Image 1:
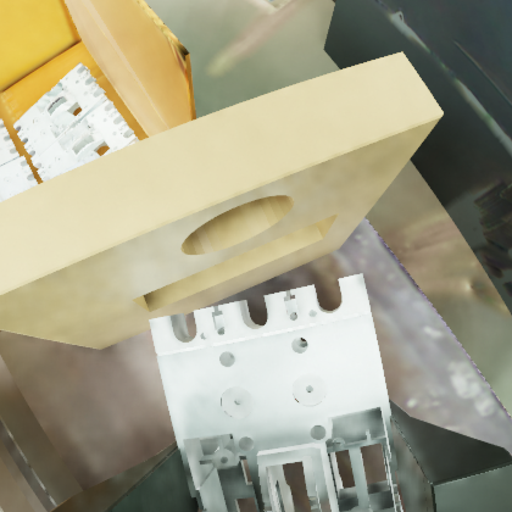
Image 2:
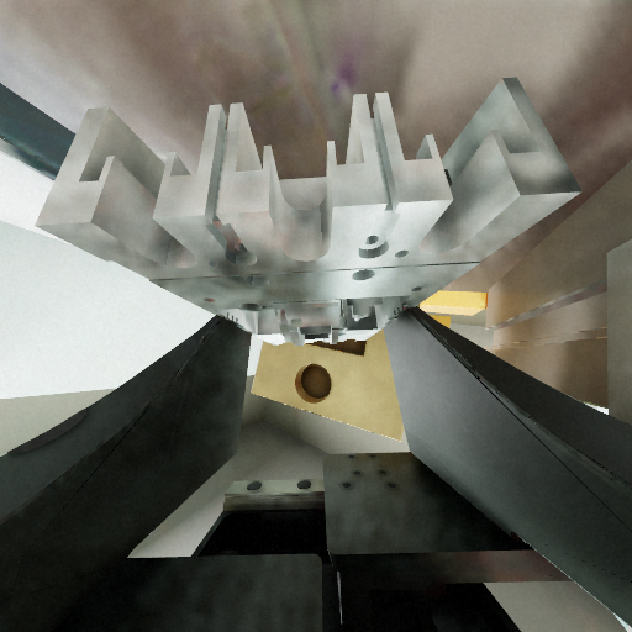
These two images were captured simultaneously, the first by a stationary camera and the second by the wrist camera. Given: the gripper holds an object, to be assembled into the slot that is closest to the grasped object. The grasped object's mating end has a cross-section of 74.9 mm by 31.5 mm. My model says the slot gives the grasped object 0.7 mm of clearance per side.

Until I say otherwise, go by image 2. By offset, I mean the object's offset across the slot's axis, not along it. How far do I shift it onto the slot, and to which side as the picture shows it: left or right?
2.1 mm to the right
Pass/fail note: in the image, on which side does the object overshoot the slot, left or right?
Left
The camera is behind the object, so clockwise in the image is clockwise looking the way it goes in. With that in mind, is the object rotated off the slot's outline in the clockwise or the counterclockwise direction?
It's rotated off in the counterclockwise direction.
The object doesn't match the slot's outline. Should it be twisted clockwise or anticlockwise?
clockwise
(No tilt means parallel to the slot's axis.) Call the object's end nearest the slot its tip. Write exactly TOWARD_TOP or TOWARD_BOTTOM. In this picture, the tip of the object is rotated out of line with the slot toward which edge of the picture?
TOWARD_BOTTOM
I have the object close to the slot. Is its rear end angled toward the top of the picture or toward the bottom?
Top
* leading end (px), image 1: [259, 297]
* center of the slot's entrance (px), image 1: [238, 266]
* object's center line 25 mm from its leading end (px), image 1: [273, 363]
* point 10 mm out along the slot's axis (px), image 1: [249, 291]
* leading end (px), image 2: [317, 324]
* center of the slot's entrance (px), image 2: [323, 329]
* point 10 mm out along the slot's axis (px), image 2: [321, 327]
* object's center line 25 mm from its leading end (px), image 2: [316, 315]
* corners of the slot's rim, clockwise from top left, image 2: [289, 305], [370, 318], [363, 356], [281, 339]
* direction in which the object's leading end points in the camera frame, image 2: [0.03, 0.28, 0.96]
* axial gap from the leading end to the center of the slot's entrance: 13.1 mm
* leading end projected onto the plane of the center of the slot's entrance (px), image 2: [321, 326]
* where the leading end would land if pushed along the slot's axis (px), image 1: [244, 264]
